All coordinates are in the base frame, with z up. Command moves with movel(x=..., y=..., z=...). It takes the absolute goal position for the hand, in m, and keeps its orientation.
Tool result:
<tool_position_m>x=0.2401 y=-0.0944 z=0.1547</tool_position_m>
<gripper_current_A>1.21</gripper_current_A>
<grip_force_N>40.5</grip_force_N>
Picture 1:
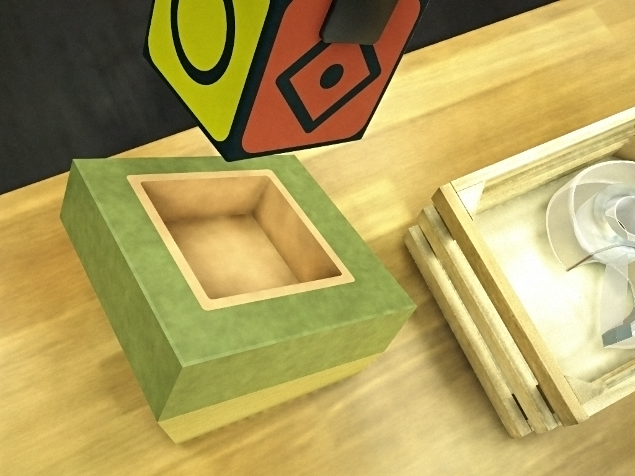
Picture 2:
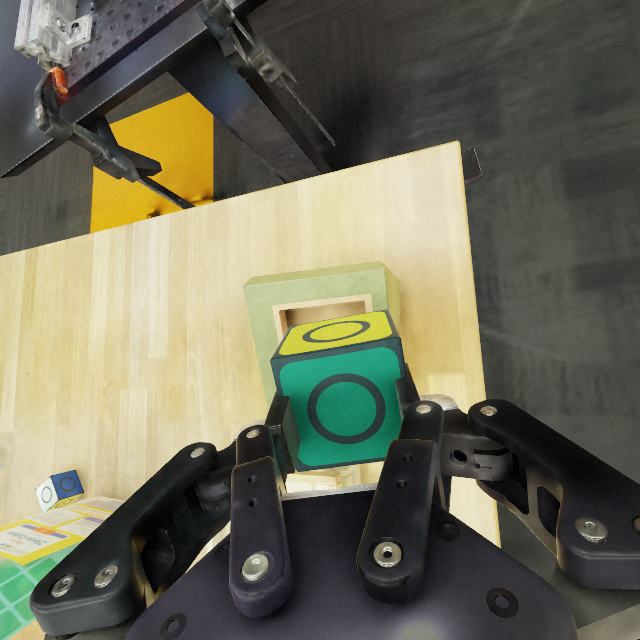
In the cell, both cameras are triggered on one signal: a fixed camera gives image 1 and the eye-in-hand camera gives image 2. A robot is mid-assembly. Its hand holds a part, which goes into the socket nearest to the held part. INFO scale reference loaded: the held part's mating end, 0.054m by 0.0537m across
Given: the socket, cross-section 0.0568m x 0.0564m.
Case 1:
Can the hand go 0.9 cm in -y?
movel(x=0.2401, y=-0.1034, z=0.1547)

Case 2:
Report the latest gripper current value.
1.21 A
